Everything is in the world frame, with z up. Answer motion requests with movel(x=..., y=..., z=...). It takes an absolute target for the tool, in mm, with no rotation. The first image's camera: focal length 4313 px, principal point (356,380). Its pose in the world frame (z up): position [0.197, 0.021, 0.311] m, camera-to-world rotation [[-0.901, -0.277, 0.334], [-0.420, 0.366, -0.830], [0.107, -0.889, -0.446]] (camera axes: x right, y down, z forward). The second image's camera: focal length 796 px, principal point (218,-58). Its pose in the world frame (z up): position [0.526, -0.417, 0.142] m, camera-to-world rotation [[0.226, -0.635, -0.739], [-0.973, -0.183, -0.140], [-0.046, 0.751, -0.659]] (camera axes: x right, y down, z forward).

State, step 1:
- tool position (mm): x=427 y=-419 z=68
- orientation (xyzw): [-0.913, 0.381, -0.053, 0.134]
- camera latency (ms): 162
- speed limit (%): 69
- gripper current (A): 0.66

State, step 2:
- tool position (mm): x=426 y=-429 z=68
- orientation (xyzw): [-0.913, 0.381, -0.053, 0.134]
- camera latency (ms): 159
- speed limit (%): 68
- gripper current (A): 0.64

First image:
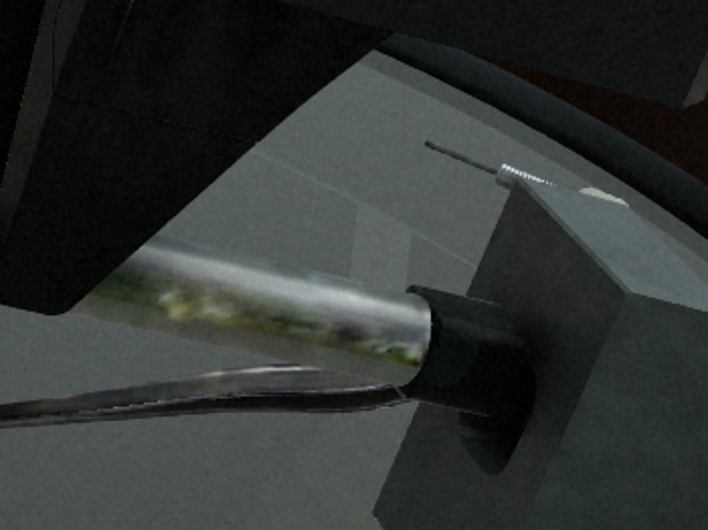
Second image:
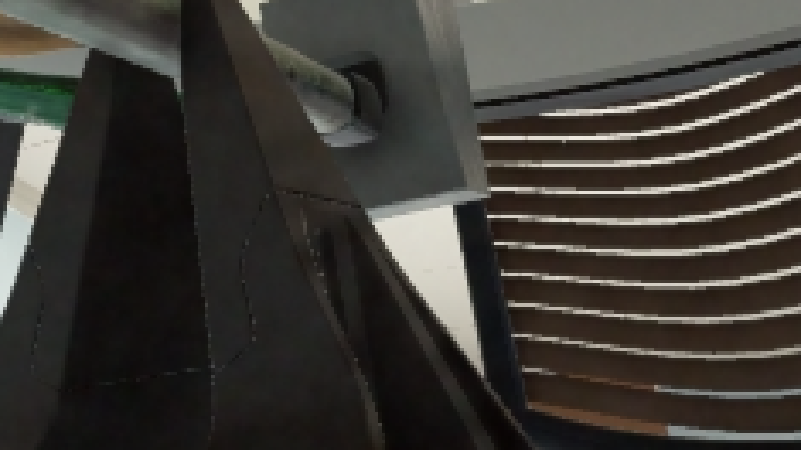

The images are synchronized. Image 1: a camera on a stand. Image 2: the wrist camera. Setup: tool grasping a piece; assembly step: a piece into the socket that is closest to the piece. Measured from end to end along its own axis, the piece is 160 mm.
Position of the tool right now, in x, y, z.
x=426 y=-429 z=68
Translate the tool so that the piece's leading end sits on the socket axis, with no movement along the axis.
movel(x=427, y=-427, z=62)
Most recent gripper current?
0.64 A
